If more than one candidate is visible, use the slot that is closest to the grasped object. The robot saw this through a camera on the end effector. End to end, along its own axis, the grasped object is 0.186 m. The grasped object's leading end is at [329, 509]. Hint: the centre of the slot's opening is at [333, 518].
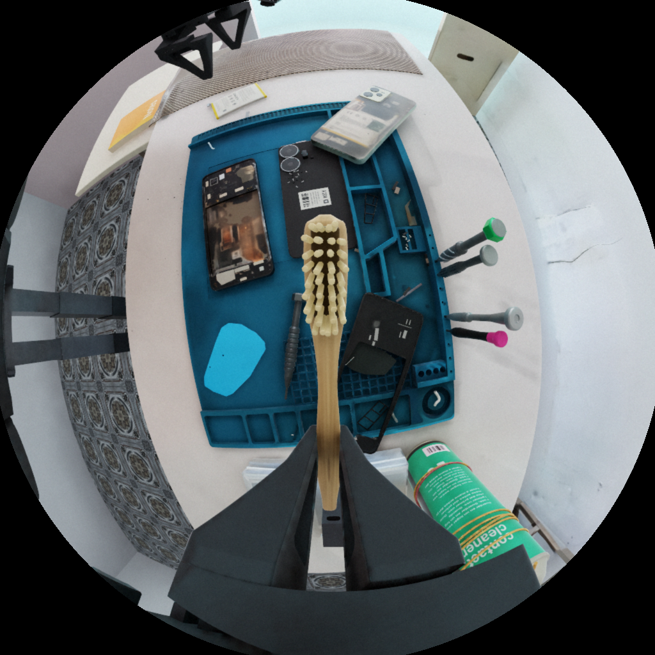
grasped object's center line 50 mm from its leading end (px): [329, 484]
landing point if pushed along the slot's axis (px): [330, 526]
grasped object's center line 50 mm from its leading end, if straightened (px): [327, 459]

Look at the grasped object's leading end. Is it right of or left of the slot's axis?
left

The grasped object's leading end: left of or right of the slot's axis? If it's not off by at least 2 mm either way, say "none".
left

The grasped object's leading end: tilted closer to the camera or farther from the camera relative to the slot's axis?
farther

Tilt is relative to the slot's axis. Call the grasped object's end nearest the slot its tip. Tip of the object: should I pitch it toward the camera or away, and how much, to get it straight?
Toward, 26°

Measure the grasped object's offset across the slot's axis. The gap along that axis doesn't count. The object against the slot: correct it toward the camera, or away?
away

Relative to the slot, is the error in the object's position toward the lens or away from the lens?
Toward the lens

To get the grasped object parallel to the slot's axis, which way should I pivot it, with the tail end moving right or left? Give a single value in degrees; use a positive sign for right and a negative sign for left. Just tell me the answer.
-1
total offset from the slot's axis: 10 mm
